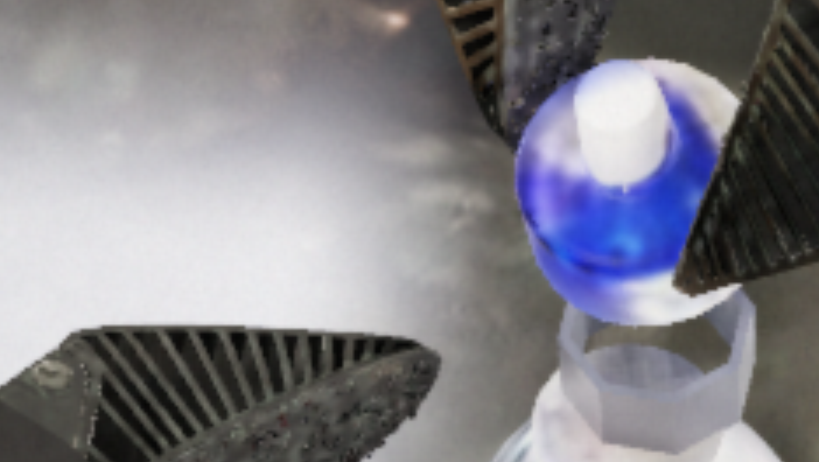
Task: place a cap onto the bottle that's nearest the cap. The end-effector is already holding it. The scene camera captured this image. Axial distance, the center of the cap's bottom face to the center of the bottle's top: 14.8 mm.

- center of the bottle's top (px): [655, 322]
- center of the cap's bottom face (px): [651, 221]
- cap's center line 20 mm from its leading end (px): [629, 140]
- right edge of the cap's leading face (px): [773, 209]
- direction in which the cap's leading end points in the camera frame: [0.11, 0.47, 0.88]
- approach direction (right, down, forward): [0.00, 0.56, 0.83]
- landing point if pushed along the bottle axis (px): [654, 289]
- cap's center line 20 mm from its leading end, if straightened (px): [647, 124]
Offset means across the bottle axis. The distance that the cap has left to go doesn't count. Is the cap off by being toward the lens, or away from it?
Away from the lens, 5 mm.
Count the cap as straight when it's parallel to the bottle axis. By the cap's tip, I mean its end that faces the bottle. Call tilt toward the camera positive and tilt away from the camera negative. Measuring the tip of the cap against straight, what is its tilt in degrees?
-6°
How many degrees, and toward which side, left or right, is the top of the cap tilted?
7 degrees, left
